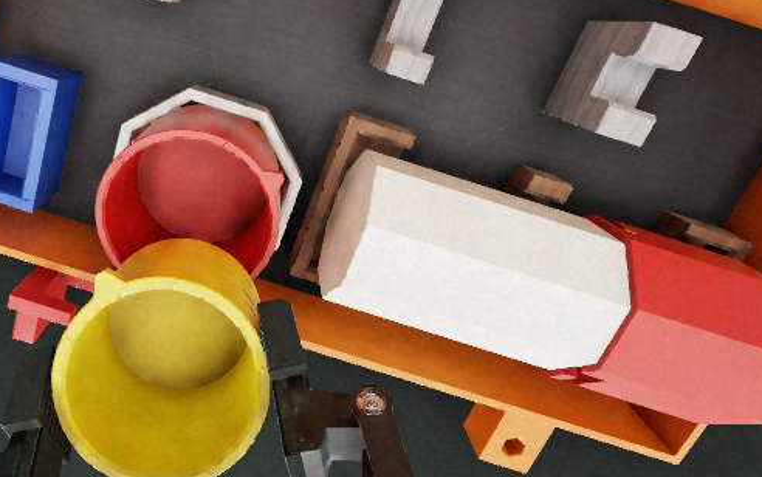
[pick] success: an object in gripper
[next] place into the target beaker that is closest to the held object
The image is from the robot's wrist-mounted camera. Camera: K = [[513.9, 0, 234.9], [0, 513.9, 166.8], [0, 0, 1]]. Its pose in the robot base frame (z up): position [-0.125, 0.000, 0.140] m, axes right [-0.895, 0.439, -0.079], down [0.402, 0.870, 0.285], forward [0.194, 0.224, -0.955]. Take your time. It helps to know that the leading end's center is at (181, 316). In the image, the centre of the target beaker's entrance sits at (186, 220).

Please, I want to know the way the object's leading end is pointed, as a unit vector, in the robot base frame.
[0.17, 0.17, -0.97]

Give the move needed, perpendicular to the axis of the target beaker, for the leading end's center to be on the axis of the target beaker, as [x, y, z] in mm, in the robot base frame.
[-13.1, -24.9, 0.0]

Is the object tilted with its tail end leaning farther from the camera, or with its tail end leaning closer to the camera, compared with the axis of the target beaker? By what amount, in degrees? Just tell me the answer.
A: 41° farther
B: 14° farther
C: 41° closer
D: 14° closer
D

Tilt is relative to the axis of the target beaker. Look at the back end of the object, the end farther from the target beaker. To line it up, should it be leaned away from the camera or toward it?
Away

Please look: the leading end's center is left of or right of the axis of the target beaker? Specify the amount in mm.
8.8 mm right

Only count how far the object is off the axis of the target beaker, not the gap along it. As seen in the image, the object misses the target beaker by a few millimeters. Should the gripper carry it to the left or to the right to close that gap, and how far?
To the left, 8.8 mm

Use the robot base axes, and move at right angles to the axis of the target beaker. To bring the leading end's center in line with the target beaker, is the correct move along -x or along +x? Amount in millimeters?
13.1 mm -x

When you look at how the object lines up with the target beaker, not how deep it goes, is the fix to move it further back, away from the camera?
No
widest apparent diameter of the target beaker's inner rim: 170 px
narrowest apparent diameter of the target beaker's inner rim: 155 px
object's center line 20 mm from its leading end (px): (173, 343)
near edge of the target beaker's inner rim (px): (213, 143)
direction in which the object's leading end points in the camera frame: [0.00, -0.06, 1.00]
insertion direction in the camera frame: [0.08, -0.29, 0.96]
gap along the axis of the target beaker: 7.4 mm
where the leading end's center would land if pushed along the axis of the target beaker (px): (186, 303)
